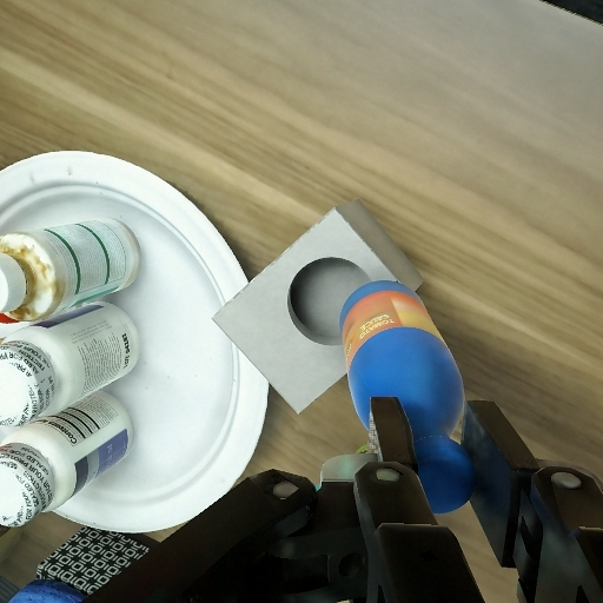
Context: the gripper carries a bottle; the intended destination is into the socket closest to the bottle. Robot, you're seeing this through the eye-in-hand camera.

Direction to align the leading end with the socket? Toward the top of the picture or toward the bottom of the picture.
up

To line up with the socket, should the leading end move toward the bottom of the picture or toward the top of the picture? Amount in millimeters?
6.5 mm up

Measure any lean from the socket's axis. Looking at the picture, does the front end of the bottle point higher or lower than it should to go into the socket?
higher

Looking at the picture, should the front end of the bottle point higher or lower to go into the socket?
lower

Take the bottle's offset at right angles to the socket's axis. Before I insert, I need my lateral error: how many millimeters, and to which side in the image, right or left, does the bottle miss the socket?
19.0 mm, right

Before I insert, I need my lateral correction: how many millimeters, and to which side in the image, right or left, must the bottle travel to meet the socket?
19.0 mm, left

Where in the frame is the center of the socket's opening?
[331, 301]

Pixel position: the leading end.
[382, 321]

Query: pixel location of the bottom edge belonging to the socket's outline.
[331, 345]

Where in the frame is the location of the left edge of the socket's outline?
[286, 301]

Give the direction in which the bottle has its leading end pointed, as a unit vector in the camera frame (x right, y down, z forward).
[-0.01, -0.31, 0.95]

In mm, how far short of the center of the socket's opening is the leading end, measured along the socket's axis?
Can't tell exactly when looking along the axis: about 0 to 18 mm. A side view would help.

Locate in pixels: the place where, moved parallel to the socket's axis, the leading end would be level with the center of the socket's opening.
[381, 319]

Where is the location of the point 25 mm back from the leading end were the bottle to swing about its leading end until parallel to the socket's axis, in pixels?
[388, 334]
